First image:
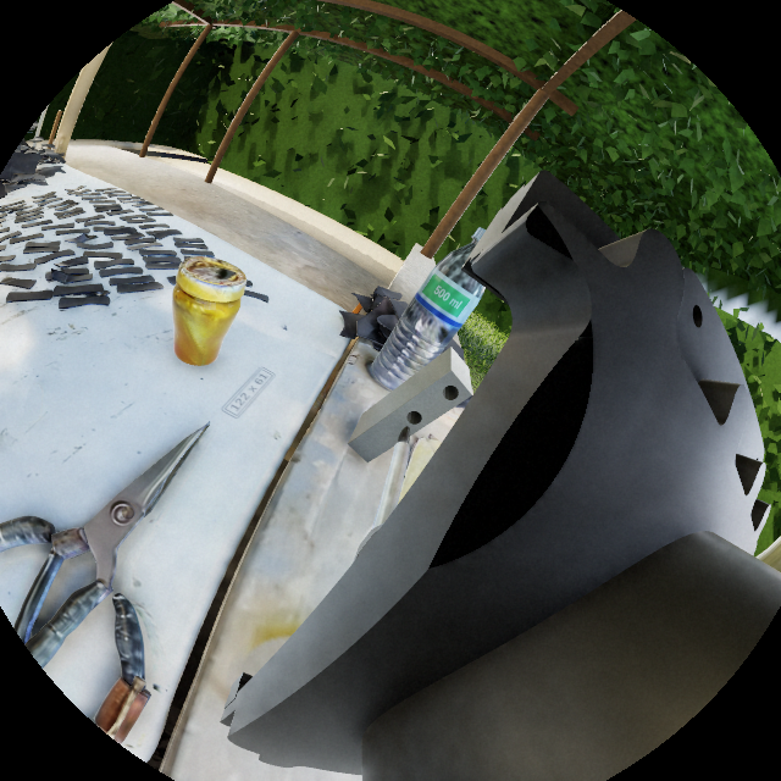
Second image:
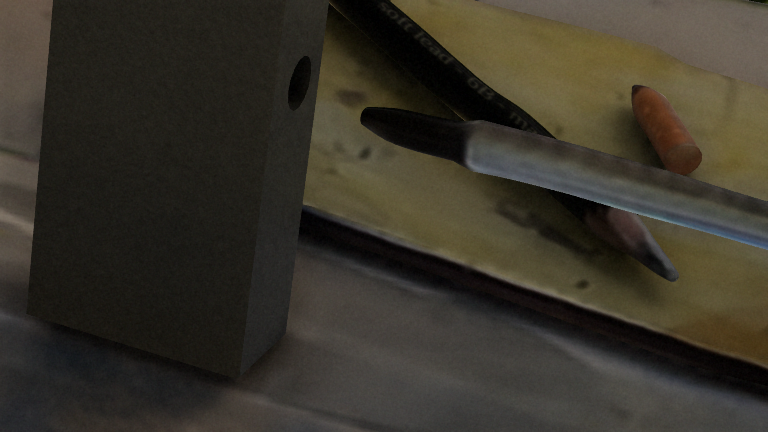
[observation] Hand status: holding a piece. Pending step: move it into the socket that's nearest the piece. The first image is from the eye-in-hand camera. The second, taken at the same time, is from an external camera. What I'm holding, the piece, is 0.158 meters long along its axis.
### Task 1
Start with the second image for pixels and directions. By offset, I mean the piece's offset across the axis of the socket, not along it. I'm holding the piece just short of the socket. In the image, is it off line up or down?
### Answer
down
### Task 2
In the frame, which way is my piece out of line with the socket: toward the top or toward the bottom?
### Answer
bottom
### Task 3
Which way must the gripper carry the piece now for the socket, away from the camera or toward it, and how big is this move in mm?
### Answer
Away from the camera, 1.6 mm.
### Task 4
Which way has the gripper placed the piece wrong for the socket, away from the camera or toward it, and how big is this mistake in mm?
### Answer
Toward the camera, 1.6 mm.
